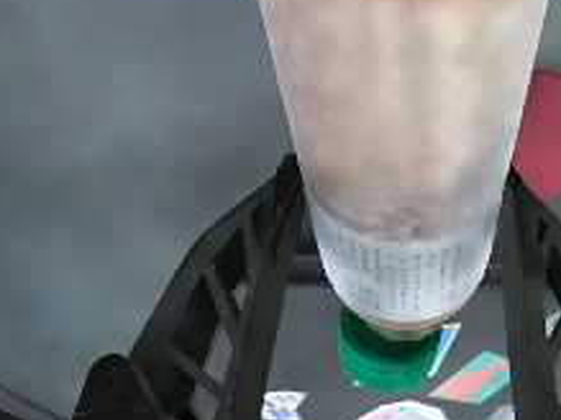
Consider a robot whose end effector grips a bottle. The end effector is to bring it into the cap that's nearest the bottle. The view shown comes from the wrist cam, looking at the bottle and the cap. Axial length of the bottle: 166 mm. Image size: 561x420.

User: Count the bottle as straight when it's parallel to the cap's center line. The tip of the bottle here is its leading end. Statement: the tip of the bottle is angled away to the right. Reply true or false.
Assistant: true

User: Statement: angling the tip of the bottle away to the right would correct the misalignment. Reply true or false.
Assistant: false

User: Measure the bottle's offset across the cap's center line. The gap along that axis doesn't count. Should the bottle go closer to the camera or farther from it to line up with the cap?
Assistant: Farther

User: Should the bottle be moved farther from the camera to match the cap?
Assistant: Yes

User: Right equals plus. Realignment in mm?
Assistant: -3.7 mm

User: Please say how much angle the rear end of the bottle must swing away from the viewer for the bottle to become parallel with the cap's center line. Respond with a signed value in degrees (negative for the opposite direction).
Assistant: 19.8
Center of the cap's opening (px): [391, 320]
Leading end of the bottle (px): [404, 294]
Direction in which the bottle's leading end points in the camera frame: [0.01, 0.65, 0.76]
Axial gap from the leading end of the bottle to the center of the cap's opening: 19.6 mm
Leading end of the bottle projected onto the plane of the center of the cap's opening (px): [399, 330]
